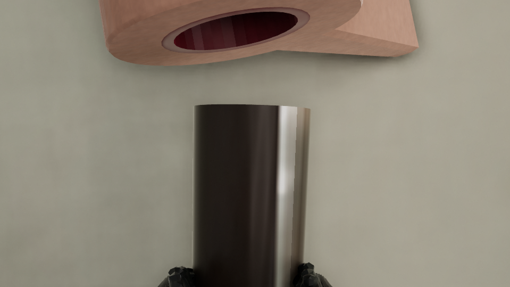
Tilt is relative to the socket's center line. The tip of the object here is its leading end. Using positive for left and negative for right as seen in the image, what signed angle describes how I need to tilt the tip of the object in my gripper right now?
12°

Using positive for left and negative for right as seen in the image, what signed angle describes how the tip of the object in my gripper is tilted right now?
-12°

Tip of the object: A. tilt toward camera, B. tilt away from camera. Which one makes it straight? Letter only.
B

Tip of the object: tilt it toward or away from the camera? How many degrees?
Away, 4°

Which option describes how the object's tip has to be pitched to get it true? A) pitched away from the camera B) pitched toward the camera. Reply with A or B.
A
